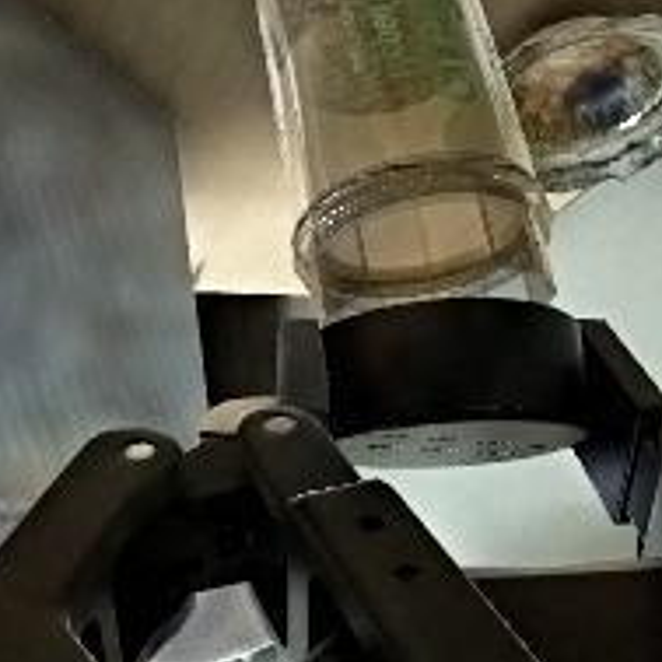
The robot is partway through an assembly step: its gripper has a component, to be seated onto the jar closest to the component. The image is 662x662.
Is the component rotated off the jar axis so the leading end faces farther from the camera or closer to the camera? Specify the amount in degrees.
closer, 3°
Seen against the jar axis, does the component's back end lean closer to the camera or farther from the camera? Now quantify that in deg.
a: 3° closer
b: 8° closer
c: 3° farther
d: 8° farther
c
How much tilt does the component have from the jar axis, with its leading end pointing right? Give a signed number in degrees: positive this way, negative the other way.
+7
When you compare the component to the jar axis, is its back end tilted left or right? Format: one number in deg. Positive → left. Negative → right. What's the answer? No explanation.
+7
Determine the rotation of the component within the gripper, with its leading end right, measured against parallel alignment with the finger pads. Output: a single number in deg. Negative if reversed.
-1
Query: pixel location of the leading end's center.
[443, 341]
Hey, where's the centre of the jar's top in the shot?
[439, 316]
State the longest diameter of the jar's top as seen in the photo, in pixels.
240 px
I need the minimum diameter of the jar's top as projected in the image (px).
84 px
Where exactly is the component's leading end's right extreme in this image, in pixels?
[579, 330]
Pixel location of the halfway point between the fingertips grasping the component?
[439, 361]
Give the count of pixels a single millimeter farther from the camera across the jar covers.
1.9
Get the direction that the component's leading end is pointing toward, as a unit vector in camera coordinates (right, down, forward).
[-0.02, -0.97, 0.24]
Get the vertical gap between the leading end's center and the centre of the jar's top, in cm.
0.3 cm
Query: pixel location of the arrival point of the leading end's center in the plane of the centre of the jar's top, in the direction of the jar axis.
[440, 323]
